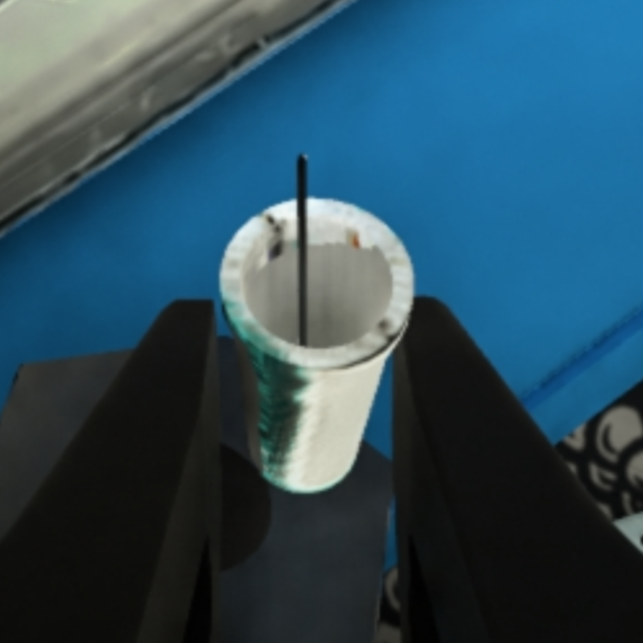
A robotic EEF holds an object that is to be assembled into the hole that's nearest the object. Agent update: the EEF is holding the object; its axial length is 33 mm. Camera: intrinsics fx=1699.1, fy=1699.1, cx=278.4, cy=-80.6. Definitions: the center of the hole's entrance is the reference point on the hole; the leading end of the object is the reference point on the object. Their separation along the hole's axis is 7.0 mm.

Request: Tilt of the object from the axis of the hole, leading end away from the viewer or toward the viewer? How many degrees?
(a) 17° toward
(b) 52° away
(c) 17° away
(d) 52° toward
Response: c
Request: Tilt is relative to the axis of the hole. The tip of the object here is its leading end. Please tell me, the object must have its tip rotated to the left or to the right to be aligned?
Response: To the left.
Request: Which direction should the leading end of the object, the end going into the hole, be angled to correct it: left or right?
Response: left
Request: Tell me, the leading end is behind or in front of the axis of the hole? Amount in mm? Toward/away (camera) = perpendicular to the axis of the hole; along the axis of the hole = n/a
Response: behind, 1.6 mm
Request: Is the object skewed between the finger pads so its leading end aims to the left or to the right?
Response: left
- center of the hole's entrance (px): (186, 500)
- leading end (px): (303, 445)
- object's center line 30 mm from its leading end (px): (320, 199)
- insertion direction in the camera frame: [-0.20, 0.83, 0.52]
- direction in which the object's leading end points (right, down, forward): [-0.02, 0.69, 0.72]
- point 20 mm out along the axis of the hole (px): (239, 299)
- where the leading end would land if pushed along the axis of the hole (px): (282, 511)
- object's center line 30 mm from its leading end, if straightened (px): (407, 112)
